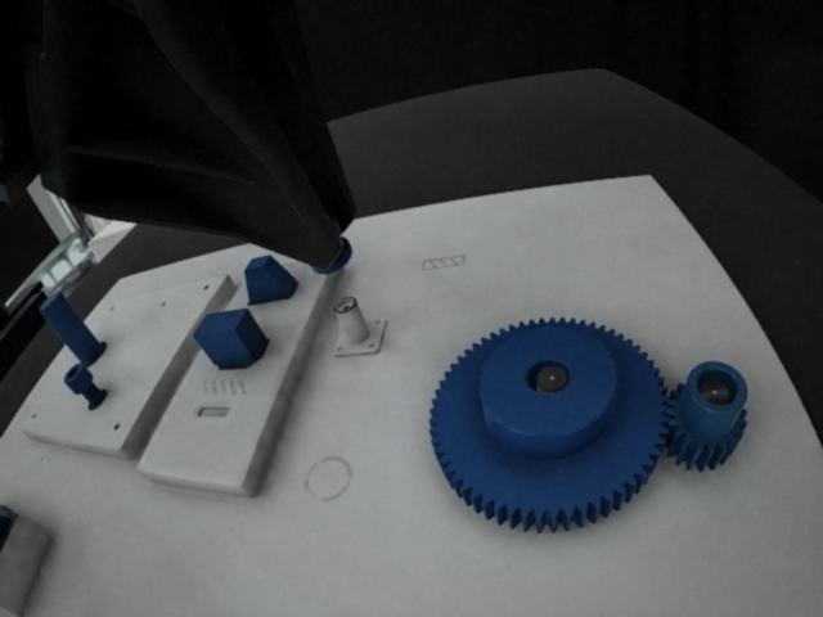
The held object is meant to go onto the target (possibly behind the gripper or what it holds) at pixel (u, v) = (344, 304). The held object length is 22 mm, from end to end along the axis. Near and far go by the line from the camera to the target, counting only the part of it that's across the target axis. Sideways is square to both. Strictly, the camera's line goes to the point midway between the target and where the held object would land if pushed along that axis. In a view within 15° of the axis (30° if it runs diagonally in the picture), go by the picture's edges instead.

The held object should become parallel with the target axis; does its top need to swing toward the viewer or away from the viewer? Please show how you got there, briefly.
If it were straight, the held object would be seen about 63° from end-on
It's seen about 51° from end-on
Its top leans 63 - 51 = 12° toward the viewer, so its leading end points away from the viewer
Answer: away
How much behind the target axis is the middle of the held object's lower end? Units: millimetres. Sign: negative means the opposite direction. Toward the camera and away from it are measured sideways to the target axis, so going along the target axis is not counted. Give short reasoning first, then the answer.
Leading end at (331, 258), target at (344, 304)
Gap along the axis ≈ 19.0 mm
Pushed straight on, it lands at (352, 303)
Its miss has a component of 2.7 px toward the viewer
Scale that way ≈ 1.62 px/mm
Offset = 2.7 / 1.62 = 1.7 mm
Answer: -1.7
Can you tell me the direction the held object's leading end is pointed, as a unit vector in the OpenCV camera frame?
[0.27, 0.59, 0.76]
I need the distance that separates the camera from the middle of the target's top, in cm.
14.7 cm
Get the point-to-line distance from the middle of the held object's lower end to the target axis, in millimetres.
2.8
